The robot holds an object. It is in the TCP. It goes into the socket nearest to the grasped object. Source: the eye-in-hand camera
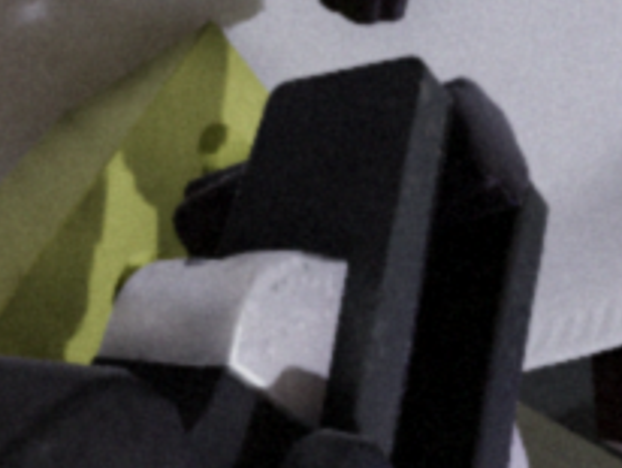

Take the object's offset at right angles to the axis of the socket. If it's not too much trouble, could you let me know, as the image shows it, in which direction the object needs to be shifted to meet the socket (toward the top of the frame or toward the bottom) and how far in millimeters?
Toward the bottom of the frame, 7.0 mm

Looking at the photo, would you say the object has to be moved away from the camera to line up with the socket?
No

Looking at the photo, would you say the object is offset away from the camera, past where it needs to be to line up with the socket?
Yes

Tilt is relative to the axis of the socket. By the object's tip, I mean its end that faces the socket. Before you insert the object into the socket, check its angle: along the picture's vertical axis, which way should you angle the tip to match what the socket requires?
Down

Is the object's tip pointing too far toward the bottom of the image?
No

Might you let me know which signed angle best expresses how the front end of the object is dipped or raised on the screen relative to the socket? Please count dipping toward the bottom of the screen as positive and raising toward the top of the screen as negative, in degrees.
-4°
